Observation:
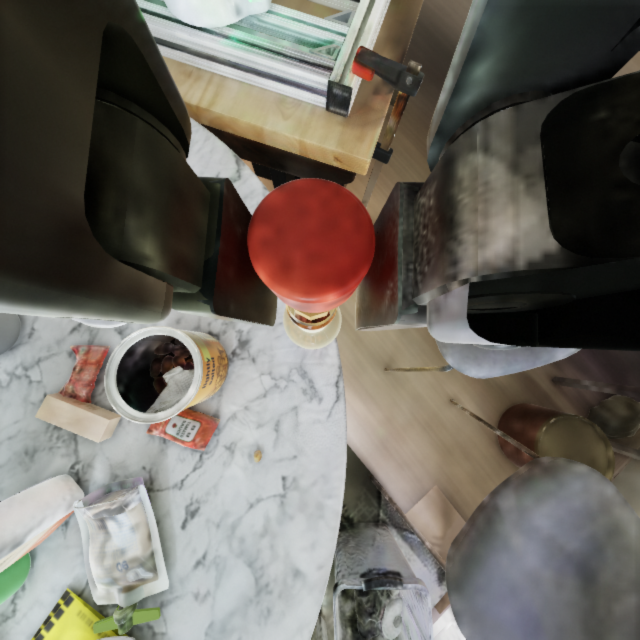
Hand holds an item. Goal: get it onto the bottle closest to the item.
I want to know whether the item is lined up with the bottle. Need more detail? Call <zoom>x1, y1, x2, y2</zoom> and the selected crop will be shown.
<zoom>210, 170, 390, 350</zoom>
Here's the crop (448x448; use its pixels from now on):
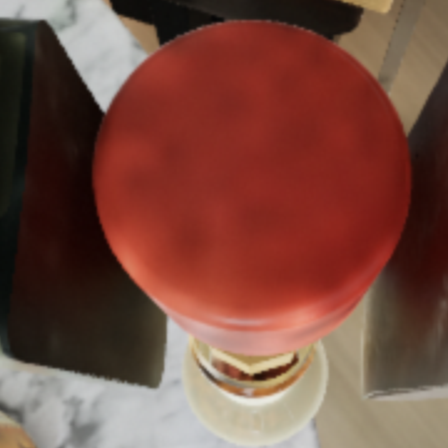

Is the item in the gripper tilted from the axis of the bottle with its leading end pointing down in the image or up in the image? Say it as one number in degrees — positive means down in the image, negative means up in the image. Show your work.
Leading end at (258, 234)
10 mm back along its center line: (256, 186)
If it were straight, that would be at (257, 183)
The difference has a component of 2.8 px down in the image
At about 11.61 px/mm, that's 2.8 / 11.61 = 0.2 mm
Its back end leans asin(0.2 / 10) = 1° that way, so its leading end points up in the image
Answer: -1

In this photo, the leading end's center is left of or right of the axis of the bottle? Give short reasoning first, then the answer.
Leading end at (258, 234), bottle at (254, 306)
Gap along the axis ≈ 32.9 mm
Pushed straight on, it lands at (259, 316)
Its miss has a component of 4.5 px right
Scale that way ≈ 6.09 px/mm
Offset = 4.5 / 6.09 = 0.7 mm
Answer: Right

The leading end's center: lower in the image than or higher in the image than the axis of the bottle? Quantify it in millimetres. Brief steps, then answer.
Leading end at (258, 234), bottle at (254, 306)
Gap along the axis ≈ 32.9 mm
Pushed straight on, it lands at (259, 316)
Its miss has a component of 9.5 px down in the image
Scale that way ≈ 5.93 px/mm
Offset = 9.5 / 5.93 = 1.6 mm
Answer: 1.6 mm lower

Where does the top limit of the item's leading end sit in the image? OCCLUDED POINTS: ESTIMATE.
(258, 118)

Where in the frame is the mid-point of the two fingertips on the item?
(263, 310)

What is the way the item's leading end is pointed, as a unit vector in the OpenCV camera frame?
[-0.02, 0.12, 0.99]

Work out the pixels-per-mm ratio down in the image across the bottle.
5.9

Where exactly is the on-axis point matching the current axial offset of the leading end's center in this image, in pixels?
(250, 218)

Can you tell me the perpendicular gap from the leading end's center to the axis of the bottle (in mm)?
1.8
